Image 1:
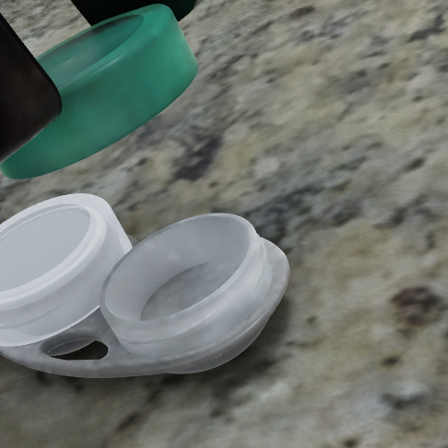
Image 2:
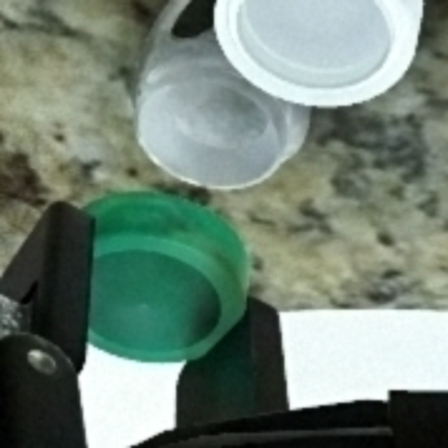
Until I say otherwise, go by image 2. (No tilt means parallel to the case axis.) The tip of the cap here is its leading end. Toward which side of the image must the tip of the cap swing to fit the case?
Right
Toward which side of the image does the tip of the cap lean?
Left
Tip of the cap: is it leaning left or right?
Left.
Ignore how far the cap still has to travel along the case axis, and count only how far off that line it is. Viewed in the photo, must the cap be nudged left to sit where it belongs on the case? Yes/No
No
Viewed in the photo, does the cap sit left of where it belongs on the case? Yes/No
Yes
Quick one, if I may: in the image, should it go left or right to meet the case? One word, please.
right
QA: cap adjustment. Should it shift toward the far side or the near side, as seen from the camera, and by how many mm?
Near side, 2.2 mm
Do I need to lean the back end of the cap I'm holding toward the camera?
No.
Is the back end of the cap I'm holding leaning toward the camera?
Yes.
